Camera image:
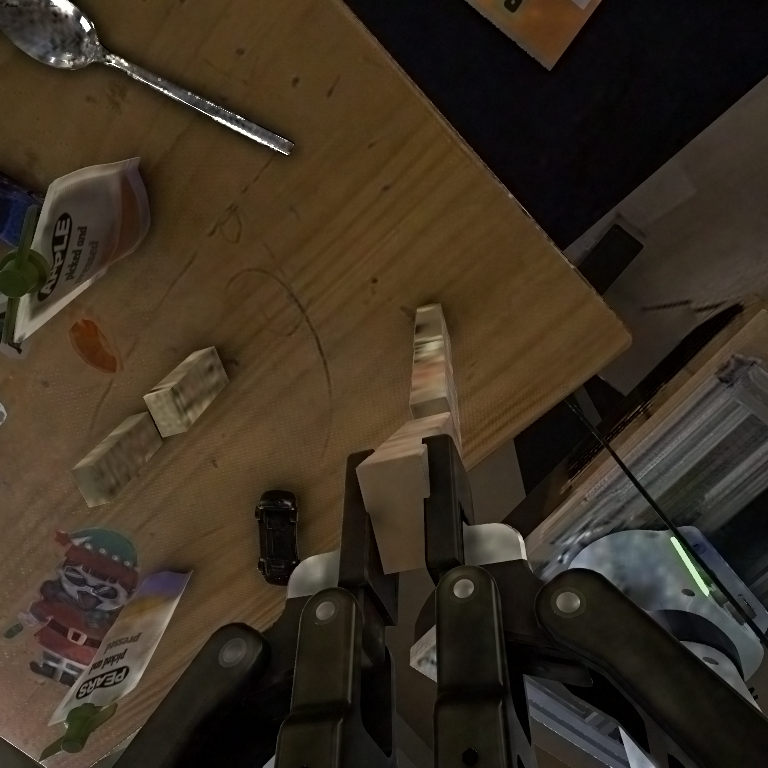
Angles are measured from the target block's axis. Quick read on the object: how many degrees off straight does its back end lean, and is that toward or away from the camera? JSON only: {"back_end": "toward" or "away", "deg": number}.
{"back_end": "toward", "deg": 17.7}

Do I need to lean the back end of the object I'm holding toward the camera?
No.

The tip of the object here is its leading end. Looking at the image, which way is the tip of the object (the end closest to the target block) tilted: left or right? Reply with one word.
right

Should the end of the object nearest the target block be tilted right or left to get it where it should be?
left

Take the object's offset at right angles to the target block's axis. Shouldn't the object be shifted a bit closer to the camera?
No
